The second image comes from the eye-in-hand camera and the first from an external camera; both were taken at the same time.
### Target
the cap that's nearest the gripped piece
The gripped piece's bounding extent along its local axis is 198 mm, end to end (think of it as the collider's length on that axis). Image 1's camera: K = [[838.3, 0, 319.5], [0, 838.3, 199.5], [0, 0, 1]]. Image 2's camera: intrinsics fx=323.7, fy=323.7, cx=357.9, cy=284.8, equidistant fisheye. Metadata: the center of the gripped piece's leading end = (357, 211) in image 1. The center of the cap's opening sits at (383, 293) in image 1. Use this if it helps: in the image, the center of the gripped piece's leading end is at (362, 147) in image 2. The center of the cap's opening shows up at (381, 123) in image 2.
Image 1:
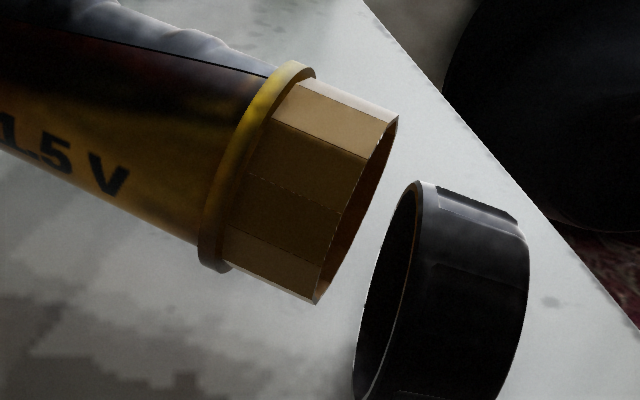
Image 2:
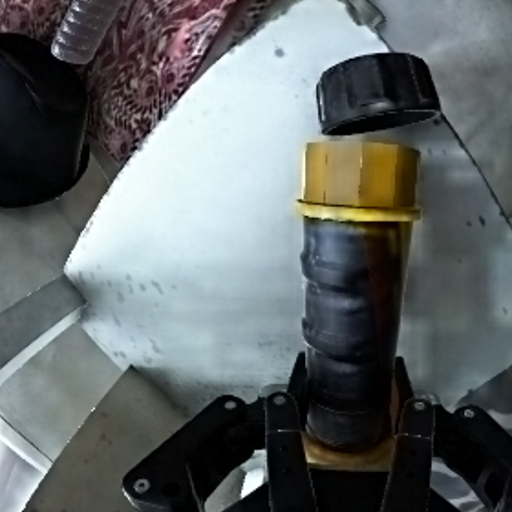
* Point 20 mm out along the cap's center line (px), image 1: (294, 270)
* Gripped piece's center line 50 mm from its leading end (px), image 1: (158, 123)
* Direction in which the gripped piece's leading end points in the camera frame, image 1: [0.90, 0.40, -0.15]
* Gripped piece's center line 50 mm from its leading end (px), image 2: (355, 270)
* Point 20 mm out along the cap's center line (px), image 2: (390, 167)
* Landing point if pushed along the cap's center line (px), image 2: (357, 123)
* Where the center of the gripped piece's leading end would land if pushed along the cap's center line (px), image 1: (400, 223)
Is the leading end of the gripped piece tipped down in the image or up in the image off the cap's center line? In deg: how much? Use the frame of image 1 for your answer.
Down, 9°
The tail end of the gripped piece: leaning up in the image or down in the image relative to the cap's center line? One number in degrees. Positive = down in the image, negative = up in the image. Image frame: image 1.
-9
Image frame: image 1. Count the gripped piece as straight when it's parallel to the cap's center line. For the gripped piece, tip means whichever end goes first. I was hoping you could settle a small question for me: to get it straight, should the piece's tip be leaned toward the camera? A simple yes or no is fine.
No
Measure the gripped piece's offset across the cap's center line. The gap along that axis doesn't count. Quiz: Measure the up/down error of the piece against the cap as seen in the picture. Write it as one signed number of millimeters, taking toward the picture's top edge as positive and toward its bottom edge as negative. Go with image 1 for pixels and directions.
+16.1 mm
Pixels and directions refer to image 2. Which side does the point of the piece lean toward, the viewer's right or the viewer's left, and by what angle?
The viewer's right, 14°
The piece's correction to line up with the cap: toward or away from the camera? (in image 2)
Away
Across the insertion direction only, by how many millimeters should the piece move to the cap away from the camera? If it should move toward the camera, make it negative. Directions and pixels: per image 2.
+12.9 mm
